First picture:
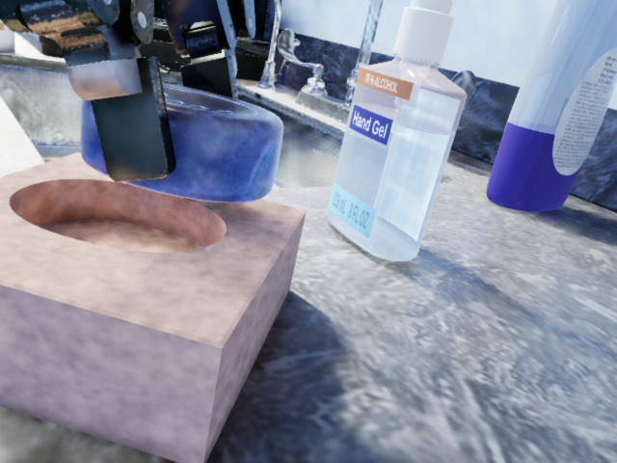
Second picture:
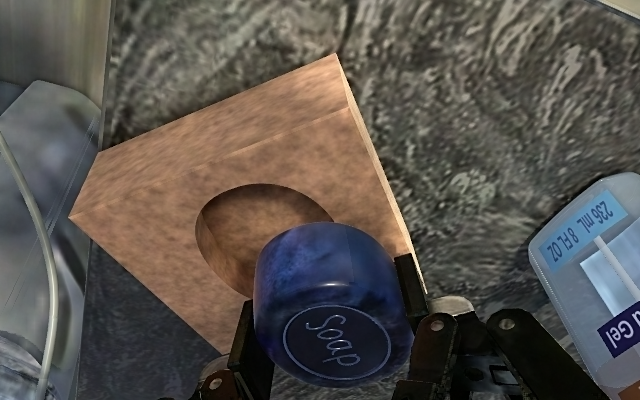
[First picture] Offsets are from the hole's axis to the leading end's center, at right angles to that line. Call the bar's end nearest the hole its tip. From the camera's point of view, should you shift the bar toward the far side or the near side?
The near side

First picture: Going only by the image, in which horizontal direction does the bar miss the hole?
Rightward

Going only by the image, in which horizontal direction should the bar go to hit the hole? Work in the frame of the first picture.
Leftward

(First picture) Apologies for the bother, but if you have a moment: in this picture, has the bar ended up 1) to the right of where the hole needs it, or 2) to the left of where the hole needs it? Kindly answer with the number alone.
1
